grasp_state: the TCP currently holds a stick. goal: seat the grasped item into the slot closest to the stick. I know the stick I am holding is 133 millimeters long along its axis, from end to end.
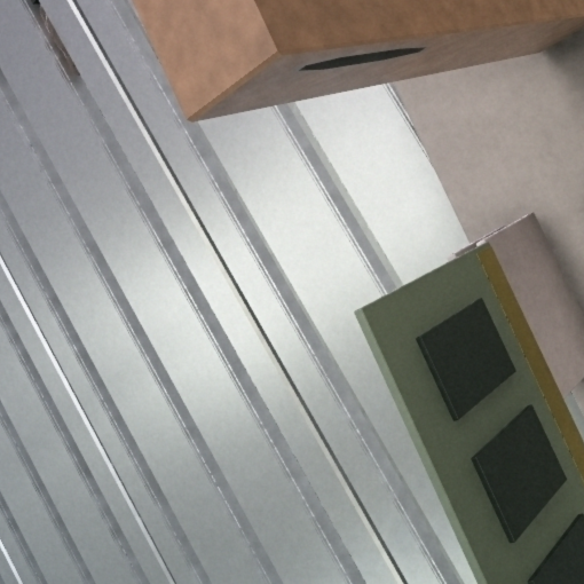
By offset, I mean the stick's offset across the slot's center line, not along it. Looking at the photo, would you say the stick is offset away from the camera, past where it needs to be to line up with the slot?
No

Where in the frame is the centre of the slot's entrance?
(368, 58)

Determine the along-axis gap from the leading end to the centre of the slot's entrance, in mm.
30.1

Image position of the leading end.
(428, 272)

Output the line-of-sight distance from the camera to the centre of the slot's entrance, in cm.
11.4 cm

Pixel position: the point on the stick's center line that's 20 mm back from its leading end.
(500, 427)

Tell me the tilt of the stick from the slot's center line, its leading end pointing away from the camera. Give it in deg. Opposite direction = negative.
1.5
